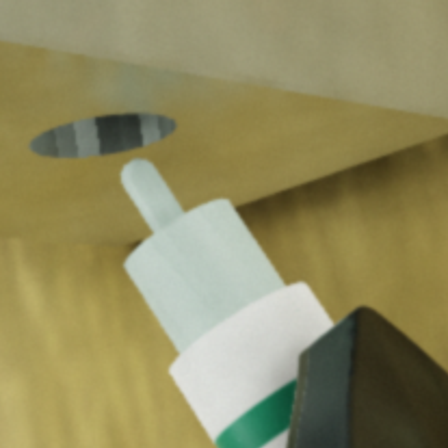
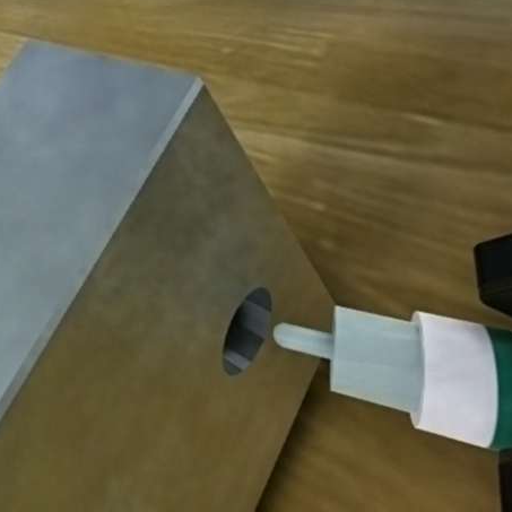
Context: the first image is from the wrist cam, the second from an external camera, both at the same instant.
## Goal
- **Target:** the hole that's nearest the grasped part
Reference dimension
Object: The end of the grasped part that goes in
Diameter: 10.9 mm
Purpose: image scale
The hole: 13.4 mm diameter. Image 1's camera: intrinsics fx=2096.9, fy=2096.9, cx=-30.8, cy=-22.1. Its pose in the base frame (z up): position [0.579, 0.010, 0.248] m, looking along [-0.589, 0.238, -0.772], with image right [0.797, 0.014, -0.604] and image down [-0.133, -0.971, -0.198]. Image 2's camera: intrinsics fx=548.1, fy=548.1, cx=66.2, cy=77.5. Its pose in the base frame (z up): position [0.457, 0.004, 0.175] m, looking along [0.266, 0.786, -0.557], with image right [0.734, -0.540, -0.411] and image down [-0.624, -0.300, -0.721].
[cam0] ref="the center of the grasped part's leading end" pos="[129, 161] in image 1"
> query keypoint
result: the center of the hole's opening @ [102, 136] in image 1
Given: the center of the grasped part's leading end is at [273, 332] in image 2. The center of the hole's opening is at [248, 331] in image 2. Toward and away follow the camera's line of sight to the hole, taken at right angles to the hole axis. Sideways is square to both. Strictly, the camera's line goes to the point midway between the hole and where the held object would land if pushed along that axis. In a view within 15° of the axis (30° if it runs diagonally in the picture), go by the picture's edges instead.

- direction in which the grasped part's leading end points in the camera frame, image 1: [-0.50, -0.78, 0.36]
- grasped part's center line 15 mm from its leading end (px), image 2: [391, 361]
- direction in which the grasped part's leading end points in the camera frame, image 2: [-0.90, -0.07, 0.42]
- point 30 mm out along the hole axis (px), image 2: [498, 474]
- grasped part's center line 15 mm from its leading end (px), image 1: [220, 301]
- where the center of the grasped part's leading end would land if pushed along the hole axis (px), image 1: [124, 131]
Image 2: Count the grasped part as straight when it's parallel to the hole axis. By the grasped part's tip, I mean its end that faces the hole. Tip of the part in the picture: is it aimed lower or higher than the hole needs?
lower
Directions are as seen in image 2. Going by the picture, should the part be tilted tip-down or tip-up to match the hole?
tip-up
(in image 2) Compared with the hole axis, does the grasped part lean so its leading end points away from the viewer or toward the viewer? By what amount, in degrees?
17 degrees toward
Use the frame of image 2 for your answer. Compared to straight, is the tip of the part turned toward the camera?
Yes
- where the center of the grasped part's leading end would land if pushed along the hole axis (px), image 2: [255, 322]
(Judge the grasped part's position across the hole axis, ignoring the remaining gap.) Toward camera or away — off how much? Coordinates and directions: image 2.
1.2 mm away from the camera.
